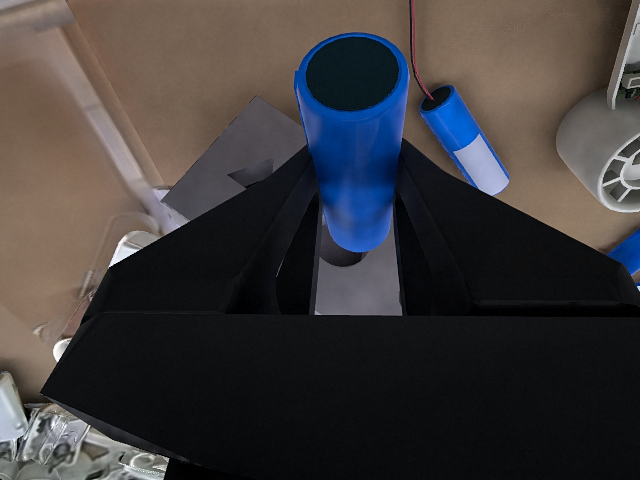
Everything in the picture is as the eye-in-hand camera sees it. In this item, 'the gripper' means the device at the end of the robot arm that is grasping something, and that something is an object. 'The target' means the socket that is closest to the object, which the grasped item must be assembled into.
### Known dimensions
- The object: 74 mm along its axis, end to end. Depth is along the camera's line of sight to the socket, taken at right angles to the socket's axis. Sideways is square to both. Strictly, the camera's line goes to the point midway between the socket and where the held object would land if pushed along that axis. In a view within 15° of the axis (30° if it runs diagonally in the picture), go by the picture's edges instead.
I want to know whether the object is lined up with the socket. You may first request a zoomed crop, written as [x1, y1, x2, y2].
[230, 70, 520, 360]
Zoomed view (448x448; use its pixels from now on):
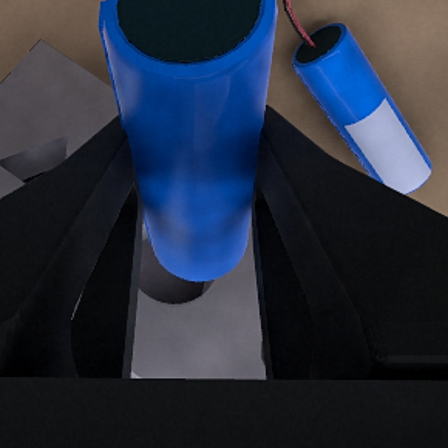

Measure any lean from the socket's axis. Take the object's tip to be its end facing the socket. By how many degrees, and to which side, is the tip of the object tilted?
13.3° to the right

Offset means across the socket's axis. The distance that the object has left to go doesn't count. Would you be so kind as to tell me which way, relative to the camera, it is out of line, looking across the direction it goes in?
Toward the camera

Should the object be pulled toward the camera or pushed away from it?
pushed

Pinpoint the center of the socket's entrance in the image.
(171, 258)

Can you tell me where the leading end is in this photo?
(198, 239)

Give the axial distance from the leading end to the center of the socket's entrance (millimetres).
33.1 mm

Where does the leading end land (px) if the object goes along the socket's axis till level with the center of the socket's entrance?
(175, 275)

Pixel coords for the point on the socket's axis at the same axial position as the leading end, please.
(193, 219)

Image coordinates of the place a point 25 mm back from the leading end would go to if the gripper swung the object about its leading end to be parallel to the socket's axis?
(223, 199)
